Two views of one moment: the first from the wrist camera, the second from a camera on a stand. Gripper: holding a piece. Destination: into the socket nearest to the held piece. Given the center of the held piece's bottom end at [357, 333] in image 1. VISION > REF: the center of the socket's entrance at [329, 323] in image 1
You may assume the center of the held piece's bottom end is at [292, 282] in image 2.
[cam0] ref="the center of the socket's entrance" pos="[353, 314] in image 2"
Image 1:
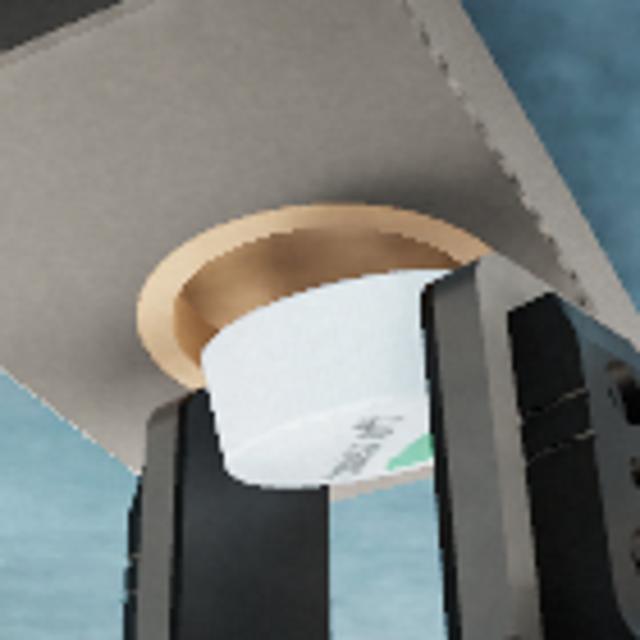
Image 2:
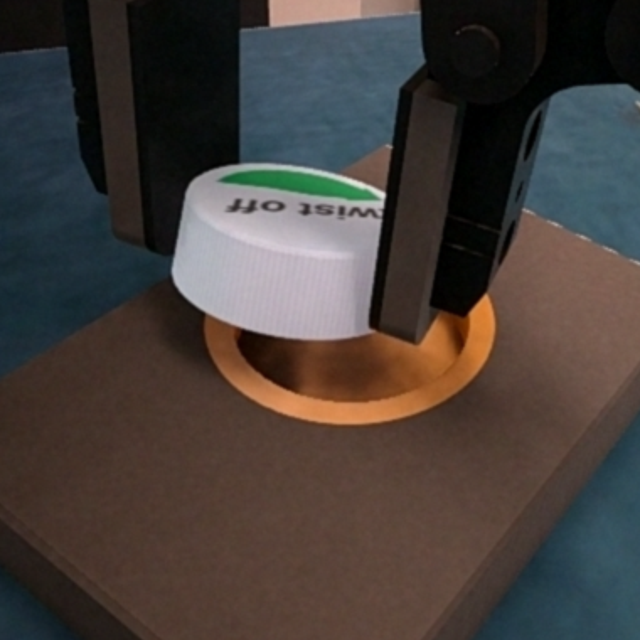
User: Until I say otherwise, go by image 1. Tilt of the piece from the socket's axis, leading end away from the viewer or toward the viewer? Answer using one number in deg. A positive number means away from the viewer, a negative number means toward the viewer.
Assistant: -15

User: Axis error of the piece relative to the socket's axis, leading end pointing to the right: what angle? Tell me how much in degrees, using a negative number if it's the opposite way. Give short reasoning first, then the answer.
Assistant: Leading end at [357, 333]
10 mm back along its center line: [376, 423]
If it were straight, that would be at [361, 415]
The difference has a component of 15.1 px to the right
At about 9.85 px/mm, that's 15.1 / 9.85 = 1.5 mm
Its tail end leans asin(1.5 / 10) = 9° that way, so its leading end points to the left
So: -9

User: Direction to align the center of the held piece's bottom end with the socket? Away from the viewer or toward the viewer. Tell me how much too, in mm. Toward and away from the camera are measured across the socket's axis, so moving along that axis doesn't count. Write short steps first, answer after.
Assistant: Image 1: leading end at [357, 333], socket at [329, 323]
Image 2: leading end at [292, 282], socket at [353, 314]
Let g be the gap along the axis, d the offset away from image 1's camera, and s the offset to the right in image 1
s ≈ 3.0 mm
In image 1 it looks 1.2 mm out along the axis: 0.83 g + 0.56 d - 0.01 s = 1.2
In image 2 it looks -8.8 mm across the axis (right is positive): 0.9 d - 0.44 s = -8.8
Solving: g = 7.1 mm, d = -8.3 mm
So: 8.3 mm away

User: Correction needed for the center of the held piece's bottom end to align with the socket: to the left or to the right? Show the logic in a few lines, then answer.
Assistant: Leading end at [357, 333], socket at [329, 323]
Gap along the axis ≈ 7.0 mm
Pushed straight in, it lands at [354, 279]
Its miss has a component of 27.5 px to the right
Scale that way ≈ 9.04 px/mm
Offset = 27.5 / 9.04 = 3.0 mm
So: left
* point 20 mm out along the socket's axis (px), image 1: [334, 480]
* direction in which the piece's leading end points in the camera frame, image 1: [-0.17, -0.85, 0.50]
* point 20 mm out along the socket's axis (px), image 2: [355, 207]
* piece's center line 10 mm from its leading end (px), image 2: [303, 219]
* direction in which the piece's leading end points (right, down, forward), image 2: [-0.24, 0.90, 0.37]
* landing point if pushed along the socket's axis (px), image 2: [293, 317]
